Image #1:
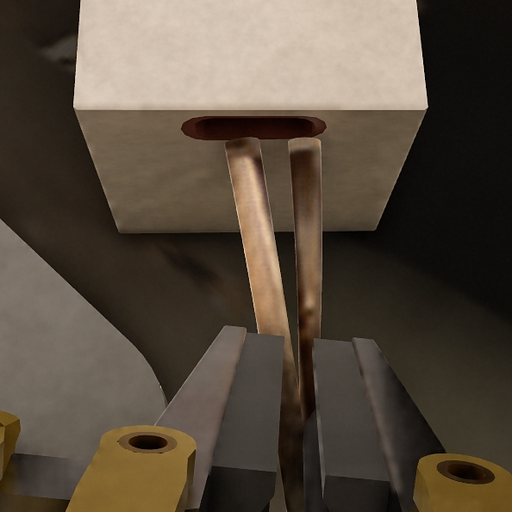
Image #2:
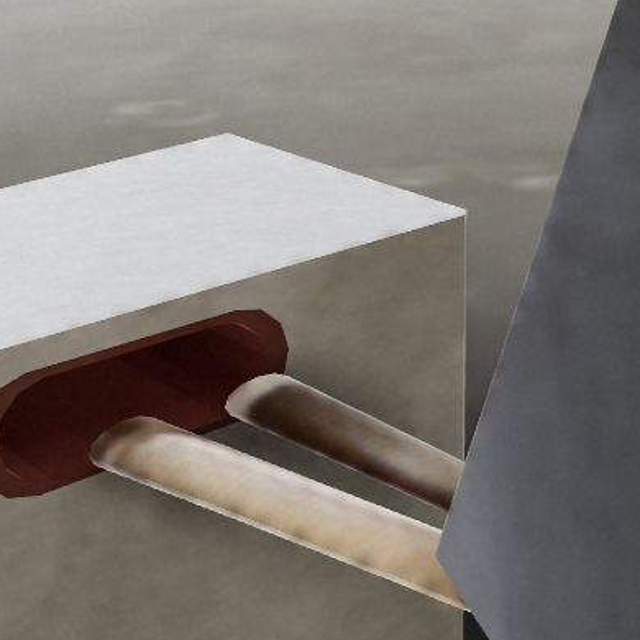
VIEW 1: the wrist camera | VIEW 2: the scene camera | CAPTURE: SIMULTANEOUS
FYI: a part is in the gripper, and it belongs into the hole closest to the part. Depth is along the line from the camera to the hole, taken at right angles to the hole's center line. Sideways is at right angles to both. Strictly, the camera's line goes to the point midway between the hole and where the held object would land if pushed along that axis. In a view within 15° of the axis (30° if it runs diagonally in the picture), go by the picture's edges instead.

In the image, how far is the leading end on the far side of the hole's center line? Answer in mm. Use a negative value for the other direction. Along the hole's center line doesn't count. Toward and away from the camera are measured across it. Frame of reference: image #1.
2
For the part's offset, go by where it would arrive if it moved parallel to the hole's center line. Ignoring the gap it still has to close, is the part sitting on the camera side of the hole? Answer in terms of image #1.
No
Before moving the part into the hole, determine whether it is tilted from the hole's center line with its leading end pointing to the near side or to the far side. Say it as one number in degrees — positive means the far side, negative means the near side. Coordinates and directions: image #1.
2
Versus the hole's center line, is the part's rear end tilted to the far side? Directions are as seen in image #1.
No
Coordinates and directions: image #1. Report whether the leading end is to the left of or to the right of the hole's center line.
Right
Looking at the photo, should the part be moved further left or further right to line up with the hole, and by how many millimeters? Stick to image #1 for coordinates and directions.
Further left, 4 mm
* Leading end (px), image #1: (272, 139)
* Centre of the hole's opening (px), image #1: (254, 128)
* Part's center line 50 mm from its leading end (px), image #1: (294, 351)
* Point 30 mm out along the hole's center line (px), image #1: (256, 253)
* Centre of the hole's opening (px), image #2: (136, 402)
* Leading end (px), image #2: (187, 417)
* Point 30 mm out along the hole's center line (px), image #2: (348, 524)
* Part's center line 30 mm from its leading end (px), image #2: (425, 519)
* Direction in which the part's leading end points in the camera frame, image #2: [-0.56, -0.28, 0.78]
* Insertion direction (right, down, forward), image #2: [-0.51, -0.34, 0.79]
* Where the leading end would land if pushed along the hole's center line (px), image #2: (177, 411)
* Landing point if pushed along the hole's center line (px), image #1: (272, 133)
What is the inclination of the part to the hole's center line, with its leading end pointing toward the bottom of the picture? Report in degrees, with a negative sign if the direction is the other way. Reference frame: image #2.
4
